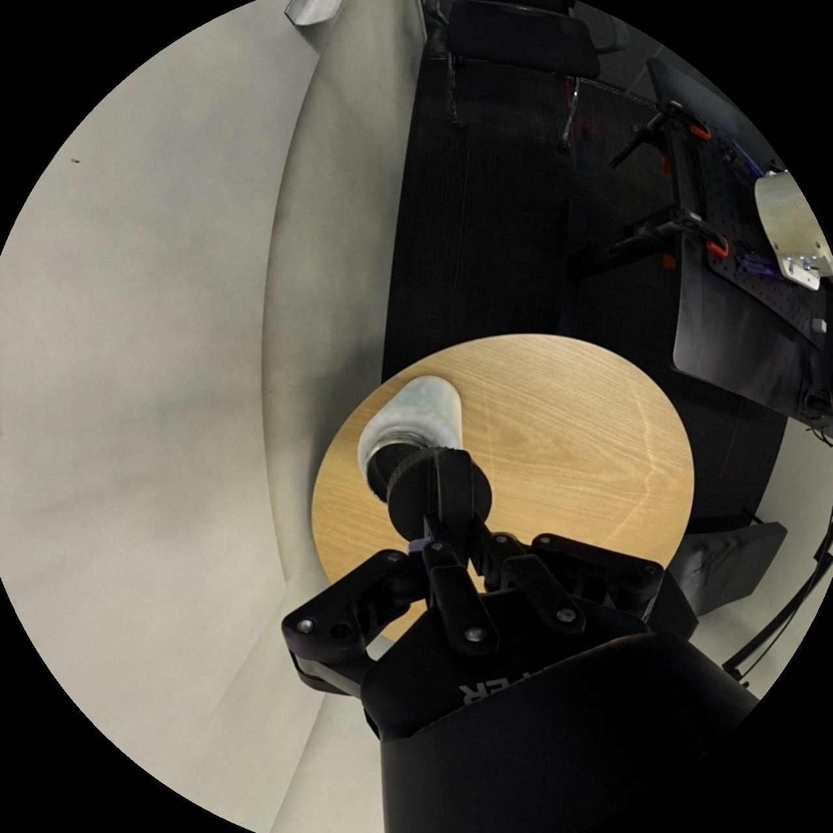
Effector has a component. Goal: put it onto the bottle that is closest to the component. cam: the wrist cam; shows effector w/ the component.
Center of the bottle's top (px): (401, 477)
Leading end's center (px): (436, 492)
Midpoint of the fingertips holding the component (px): (450, 526)
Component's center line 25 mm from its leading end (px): (442, 508)
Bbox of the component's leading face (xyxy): [387, 446, 483, 534]
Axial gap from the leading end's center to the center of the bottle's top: 11 mm
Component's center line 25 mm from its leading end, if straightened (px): (433, 511)
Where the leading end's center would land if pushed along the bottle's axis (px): (437, 485)
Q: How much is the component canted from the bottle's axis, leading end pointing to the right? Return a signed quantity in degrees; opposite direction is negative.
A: -12
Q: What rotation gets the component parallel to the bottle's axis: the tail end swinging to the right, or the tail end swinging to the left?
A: Left
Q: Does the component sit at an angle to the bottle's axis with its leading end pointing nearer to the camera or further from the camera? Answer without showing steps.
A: Further
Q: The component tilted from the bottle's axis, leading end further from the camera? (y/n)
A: Yes
